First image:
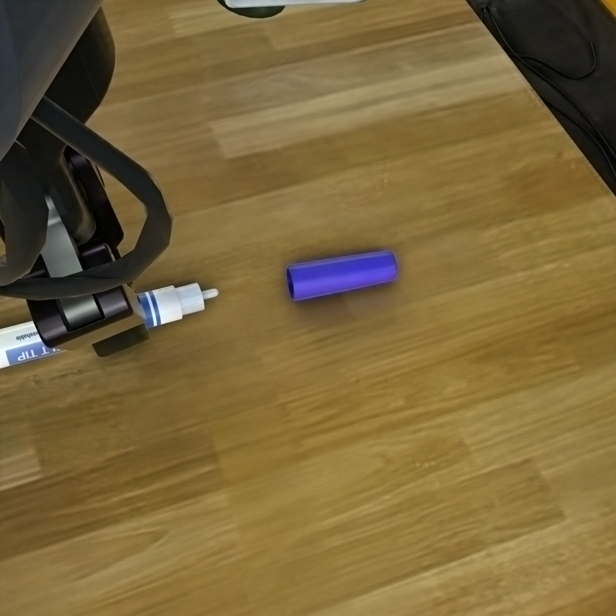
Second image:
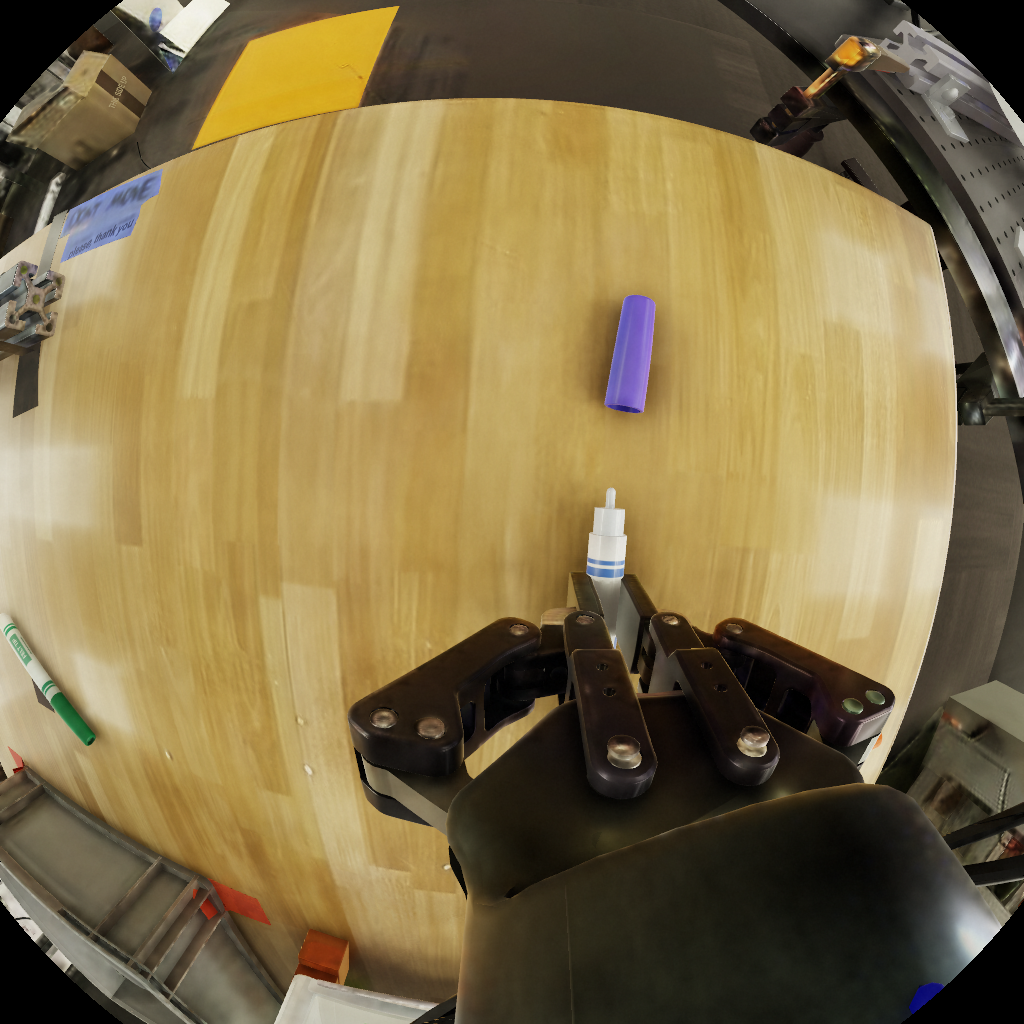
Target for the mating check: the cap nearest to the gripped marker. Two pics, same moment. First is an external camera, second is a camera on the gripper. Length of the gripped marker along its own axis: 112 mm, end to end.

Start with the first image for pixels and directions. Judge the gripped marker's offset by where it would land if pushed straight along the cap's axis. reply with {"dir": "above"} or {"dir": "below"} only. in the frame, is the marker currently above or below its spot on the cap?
{"dir": "above"}
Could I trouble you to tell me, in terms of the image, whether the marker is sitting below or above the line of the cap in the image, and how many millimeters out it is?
Above, 1.8 mm
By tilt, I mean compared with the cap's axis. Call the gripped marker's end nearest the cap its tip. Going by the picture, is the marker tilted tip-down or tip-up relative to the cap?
tip-up
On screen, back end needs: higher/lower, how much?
Higher, 5°
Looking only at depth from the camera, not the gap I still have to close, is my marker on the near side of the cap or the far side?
It's on the near side.
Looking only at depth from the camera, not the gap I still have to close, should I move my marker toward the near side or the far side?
Toward the far side.
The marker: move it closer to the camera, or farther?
Farther
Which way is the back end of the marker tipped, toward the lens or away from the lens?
Toward the lens
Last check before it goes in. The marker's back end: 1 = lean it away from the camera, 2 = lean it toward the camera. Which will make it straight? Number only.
1
